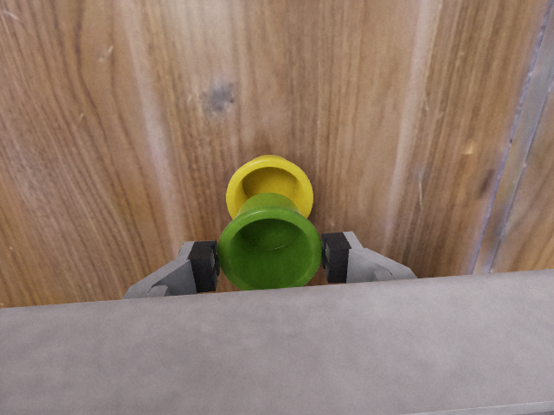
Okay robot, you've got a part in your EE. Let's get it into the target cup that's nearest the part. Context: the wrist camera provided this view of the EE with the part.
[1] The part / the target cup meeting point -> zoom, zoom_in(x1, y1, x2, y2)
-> zoom_in(200, 150, 340, 290)
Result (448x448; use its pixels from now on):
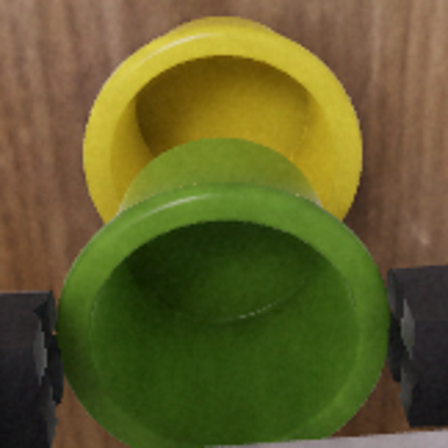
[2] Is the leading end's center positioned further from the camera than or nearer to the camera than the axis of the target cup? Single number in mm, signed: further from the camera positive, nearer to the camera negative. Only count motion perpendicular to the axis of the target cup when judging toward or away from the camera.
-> 9
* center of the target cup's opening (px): [223, 165]
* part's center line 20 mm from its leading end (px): [222, 287]
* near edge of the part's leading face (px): [219, 135]
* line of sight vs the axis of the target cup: 23.0°
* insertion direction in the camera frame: [-0.03, -0.41, 0.91]
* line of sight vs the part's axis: 27.3°
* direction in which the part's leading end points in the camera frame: [-0.04, -0.41, 0.91]
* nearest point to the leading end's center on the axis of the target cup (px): [224, 189]
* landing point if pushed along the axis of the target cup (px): [220, 207]
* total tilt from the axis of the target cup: 0.8°
